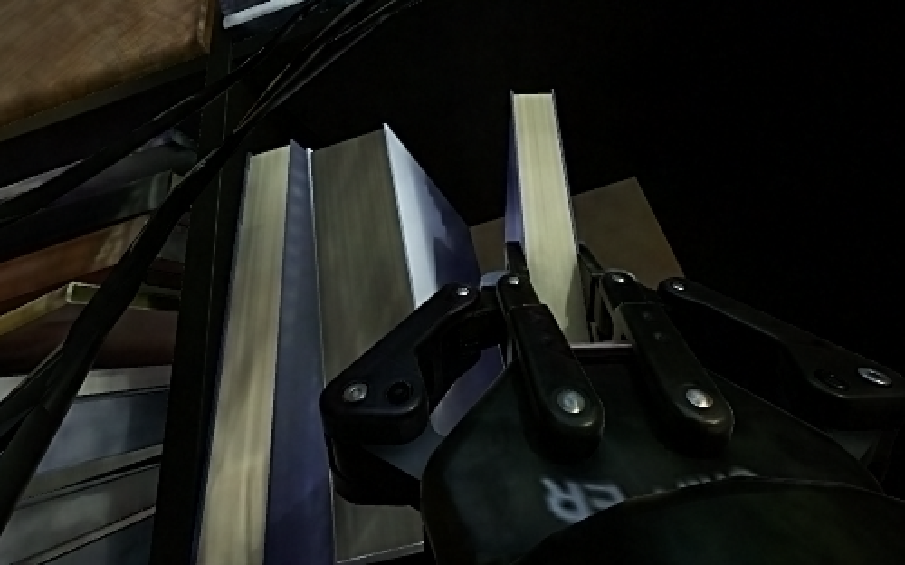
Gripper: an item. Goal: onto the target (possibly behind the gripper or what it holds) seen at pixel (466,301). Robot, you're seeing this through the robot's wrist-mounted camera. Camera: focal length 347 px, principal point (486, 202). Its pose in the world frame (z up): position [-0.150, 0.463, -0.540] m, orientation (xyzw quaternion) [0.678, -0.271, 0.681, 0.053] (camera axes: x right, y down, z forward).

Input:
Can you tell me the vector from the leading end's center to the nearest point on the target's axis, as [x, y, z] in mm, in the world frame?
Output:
[11.3, -11.7, 0.0]
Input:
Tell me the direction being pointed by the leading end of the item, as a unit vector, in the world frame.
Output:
[0.07, 0.26, -0.96]
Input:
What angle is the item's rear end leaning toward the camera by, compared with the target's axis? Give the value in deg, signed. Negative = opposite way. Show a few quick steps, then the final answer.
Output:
If it were straight, the item would be seen about 86° from end-on
It's seen about 93° from end-on
Its rear end leans 93 - 86 = 7° away from the camera, so its leading end points toward the camera
Answer: -7
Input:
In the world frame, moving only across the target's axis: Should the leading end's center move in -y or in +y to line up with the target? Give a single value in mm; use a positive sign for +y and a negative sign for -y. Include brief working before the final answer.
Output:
Move down in the image ≈ 1.6 mm, along [-0.65, -0.76, 0.00]
Move away from the camera ≈ 16.1 mm, along [0.76, -0.65, 0.00]
y: 1.6 × -0.76 + 16.1 × -0.65 = -11.7 mm
Answer: -11.7
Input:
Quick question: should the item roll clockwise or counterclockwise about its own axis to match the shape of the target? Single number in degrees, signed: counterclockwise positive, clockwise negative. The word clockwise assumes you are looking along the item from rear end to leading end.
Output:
6
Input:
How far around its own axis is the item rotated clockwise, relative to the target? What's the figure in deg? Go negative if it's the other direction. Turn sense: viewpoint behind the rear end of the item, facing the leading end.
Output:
6
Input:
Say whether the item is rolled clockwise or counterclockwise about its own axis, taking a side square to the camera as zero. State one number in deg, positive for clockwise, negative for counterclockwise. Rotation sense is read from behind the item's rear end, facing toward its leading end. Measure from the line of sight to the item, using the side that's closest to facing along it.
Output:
13
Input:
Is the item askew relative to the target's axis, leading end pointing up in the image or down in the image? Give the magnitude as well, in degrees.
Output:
14° up
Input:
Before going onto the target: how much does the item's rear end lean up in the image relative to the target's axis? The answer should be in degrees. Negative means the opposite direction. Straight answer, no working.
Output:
-14
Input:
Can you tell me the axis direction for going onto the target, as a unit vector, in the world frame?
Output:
[0.00, 0.00, -1.00]
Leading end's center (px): (512, 286)
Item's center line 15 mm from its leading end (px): (532, 285)
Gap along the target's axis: 40.0 mm
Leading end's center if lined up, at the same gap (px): (514, 287)
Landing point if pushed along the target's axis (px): (461, 301)
